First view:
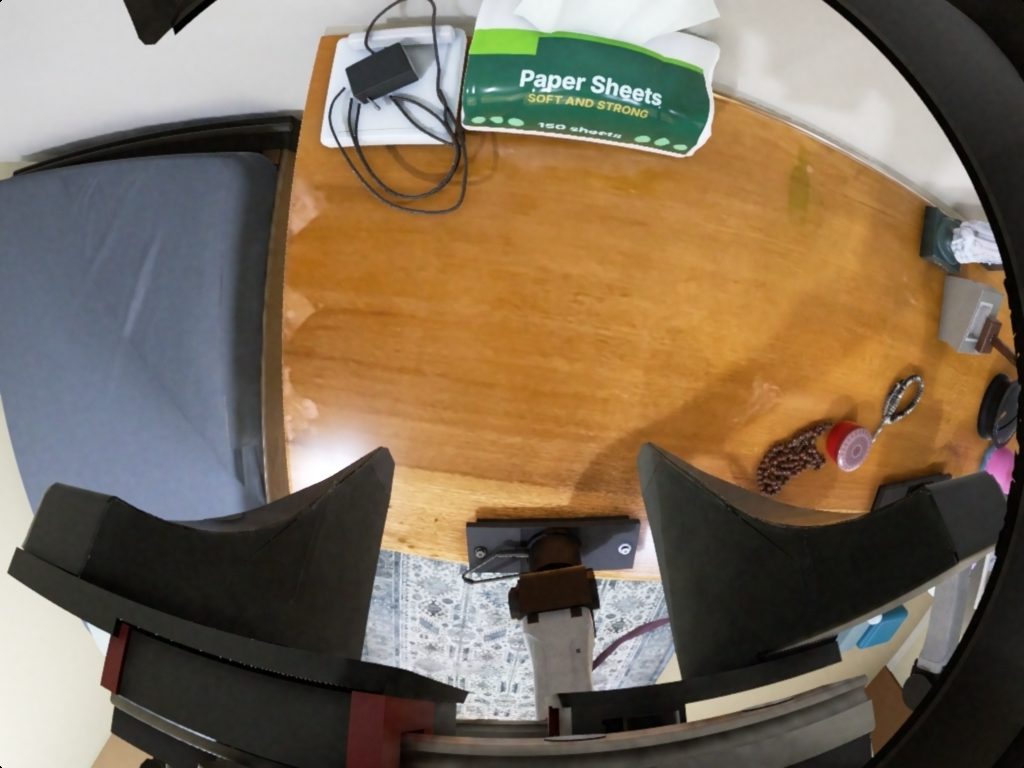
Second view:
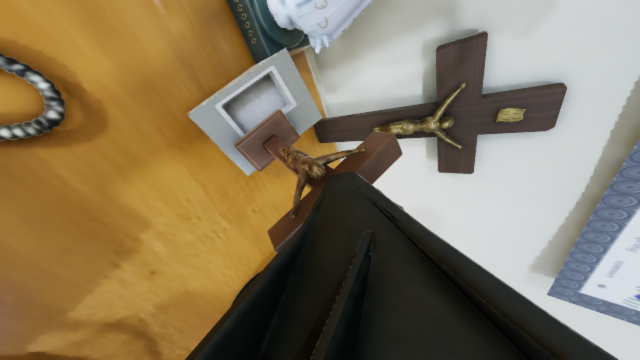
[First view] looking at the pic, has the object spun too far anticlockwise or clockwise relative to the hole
anticlockwise

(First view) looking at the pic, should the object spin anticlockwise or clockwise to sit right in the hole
clockwise

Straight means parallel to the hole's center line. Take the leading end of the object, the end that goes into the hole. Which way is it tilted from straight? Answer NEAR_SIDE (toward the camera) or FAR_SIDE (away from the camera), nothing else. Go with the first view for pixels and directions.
FAR_SIDE

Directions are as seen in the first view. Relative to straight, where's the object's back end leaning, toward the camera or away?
It's leaning toward the camera.

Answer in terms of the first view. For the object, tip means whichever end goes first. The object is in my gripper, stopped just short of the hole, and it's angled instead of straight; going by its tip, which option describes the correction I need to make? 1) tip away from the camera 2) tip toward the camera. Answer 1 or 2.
2

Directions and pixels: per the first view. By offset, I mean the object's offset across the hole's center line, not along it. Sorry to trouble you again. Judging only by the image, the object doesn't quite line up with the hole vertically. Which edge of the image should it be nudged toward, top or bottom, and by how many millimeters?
Top, 6.9 mm

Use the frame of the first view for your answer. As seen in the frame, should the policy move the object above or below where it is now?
Above

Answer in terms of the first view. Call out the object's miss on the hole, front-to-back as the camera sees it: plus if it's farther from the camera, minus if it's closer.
+31.1 mm

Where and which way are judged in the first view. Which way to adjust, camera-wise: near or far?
Near.

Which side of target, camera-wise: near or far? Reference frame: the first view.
Far.
